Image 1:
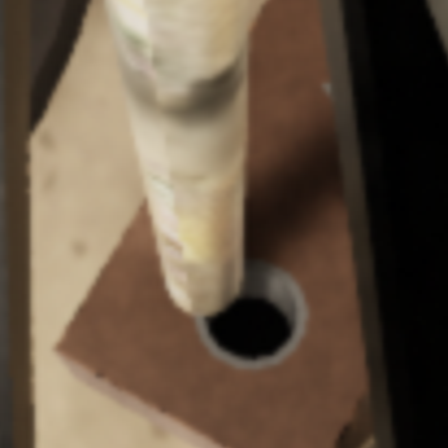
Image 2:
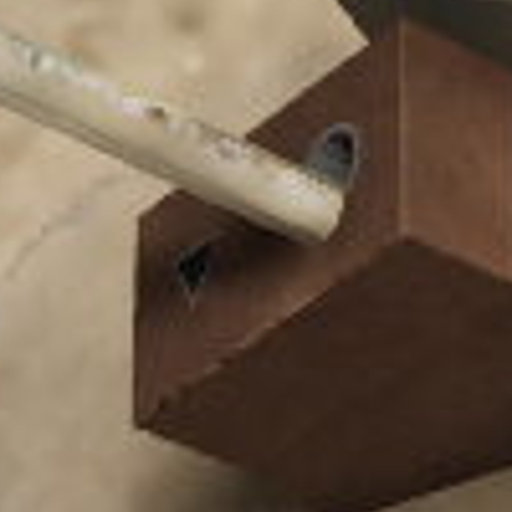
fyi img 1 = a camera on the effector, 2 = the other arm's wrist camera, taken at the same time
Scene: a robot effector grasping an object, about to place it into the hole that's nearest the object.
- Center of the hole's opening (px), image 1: (251, 314)
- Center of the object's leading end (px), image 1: (203, 278)
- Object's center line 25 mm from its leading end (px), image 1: (201, 243)
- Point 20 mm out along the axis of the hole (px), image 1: (252, 288)
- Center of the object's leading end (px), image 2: (321, 214)
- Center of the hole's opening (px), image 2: (329, 169)
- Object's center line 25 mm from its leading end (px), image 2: (223, 168)
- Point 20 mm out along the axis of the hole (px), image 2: (251, 134)
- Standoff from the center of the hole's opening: 1.0 mm
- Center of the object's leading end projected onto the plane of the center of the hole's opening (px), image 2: (324, 215)
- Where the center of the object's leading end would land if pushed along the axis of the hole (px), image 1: (204, 279)
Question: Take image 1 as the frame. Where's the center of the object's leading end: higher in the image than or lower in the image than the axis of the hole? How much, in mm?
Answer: 6.2 mm higher
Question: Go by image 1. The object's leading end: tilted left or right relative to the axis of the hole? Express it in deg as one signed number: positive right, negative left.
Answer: -1
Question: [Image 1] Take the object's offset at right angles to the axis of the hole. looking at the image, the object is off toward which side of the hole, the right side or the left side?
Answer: the left side
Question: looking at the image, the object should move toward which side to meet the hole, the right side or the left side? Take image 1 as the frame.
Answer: the right side
